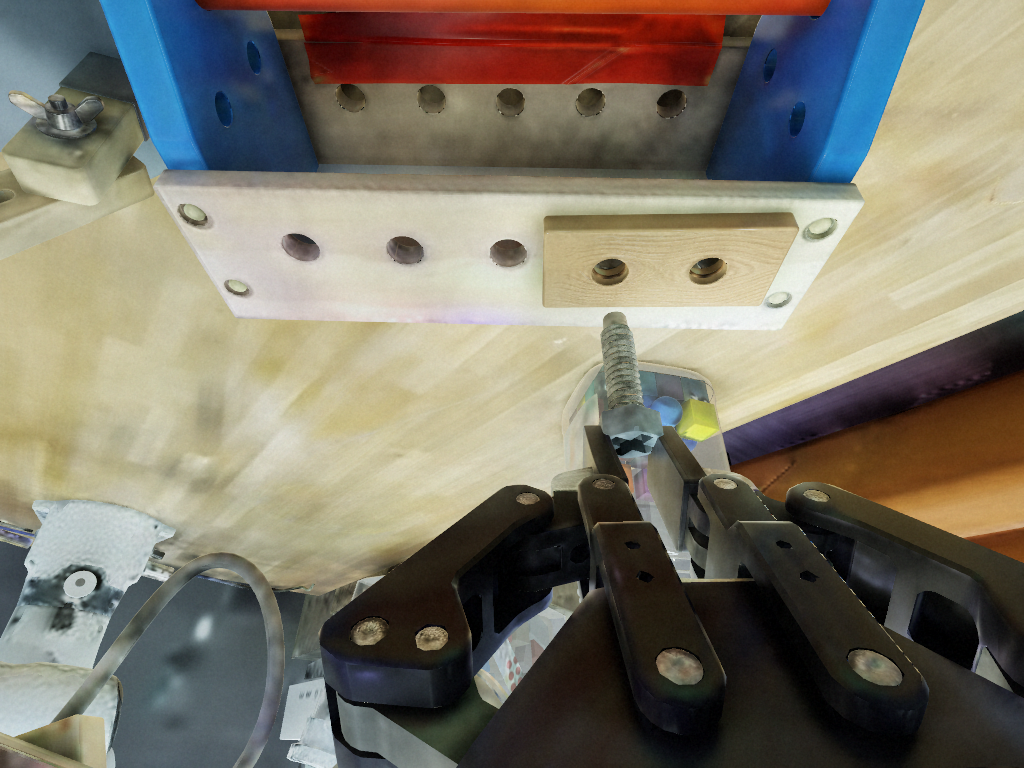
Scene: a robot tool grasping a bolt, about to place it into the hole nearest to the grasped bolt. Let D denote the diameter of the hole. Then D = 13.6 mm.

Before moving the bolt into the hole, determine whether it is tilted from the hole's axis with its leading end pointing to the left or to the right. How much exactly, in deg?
left, 1°

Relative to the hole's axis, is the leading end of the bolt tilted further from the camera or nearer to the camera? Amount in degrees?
nearer, 1°

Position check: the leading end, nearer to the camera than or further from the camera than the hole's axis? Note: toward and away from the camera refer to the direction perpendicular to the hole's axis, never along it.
further
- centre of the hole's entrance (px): (609, 272)
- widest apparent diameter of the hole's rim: 37 px
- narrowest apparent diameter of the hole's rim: 26 px
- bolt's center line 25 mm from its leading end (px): (621, 375)
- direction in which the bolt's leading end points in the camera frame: [0.00, -0.84, 0.55]
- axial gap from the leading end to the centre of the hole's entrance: 20.5 mm
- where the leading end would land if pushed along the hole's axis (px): (609, 277)
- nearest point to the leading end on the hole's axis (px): (614, 313)
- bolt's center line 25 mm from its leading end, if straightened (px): (620, 375)
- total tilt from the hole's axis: 1°
